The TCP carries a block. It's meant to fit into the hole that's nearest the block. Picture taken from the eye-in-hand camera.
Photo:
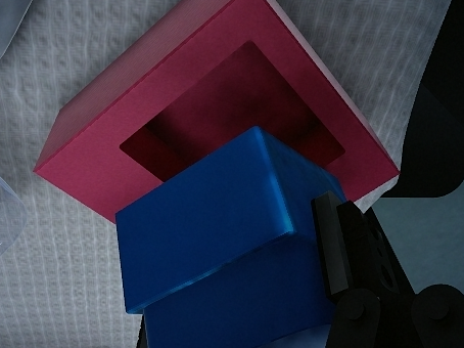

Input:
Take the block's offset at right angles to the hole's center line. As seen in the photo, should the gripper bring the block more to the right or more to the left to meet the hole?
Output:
It should bring it more to the right.
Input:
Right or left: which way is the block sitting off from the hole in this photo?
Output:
left
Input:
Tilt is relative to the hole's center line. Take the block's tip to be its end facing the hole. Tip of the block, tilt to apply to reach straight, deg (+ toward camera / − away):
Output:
-22.2°
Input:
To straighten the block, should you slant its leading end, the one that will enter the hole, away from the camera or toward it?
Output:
away
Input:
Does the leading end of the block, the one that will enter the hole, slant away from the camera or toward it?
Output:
toward
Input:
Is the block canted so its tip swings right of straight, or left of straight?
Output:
Left
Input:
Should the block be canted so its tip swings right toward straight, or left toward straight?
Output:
Right
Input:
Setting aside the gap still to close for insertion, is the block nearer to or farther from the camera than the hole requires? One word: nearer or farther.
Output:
farther
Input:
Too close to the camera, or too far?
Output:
Too far.
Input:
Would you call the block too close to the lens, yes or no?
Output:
No
